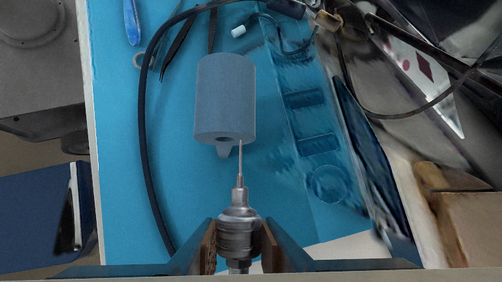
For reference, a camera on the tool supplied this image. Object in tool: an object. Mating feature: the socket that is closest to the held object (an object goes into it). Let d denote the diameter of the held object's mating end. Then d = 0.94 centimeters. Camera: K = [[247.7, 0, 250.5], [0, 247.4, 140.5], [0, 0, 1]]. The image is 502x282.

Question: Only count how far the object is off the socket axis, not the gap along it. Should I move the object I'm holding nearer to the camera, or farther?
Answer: I should move it farther.
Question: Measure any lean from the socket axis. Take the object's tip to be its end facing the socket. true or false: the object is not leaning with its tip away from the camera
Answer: true
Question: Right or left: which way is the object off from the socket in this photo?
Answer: It's off to the right.
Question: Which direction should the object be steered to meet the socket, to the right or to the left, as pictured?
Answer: It should be steered to the left.
